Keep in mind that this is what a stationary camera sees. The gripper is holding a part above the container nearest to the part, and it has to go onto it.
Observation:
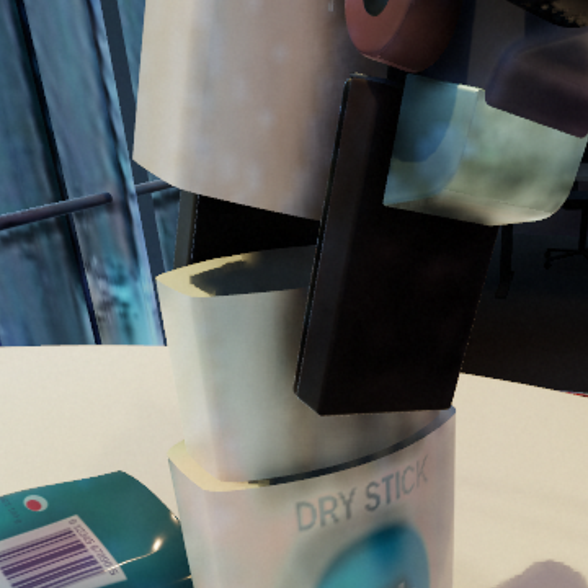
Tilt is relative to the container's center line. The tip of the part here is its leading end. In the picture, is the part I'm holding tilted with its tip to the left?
Yes
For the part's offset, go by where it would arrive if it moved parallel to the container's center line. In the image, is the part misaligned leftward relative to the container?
No
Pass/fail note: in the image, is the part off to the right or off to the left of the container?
Off to the right
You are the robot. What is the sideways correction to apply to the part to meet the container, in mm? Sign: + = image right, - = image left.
-2.0 mm
